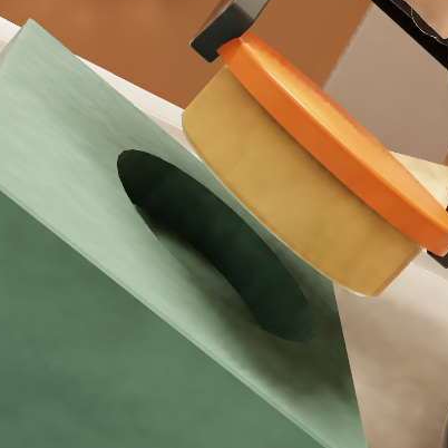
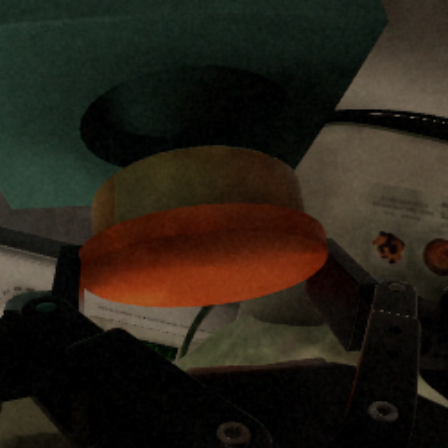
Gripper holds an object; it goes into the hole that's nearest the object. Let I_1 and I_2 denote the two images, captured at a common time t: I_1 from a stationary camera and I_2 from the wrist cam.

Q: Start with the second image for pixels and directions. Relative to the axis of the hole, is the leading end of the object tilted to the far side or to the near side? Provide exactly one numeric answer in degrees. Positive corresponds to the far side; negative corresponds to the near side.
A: 4.5
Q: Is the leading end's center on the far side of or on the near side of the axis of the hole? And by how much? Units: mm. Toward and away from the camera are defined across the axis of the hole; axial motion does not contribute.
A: 10.0 mm to the far side
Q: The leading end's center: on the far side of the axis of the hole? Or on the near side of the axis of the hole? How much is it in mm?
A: 10.0 mm to the far side
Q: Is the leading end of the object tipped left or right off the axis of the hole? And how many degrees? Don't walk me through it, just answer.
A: 0.6° left
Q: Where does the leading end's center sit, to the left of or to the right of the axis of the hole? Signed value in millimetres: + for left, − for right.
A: -0.2
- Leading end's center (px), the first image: x=276, y=207
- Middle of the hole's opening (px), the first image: x=218, y=243
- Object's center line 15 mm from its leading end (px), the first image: x=316, y=165
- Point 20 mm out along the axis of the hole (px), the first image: x=269, y=190
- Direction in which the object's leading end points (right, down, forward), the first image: [-0.66, 0.72, 0.20]
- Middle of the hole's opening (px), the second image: x=188, y=129
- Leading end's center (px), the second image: x=196, y=197
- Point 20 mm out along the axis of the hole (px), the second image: x=194, y=185
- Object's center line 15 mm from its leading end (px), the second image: x=200, y=240
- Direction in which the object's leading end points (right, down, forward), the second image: [-0.01, -0.90, 0.43]
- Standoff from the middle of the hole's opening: 20.2 mm
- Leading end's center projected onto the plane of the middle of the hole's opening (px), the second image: x=190, y=143
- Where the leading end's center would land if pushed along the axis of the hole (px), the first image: x=224, y=262
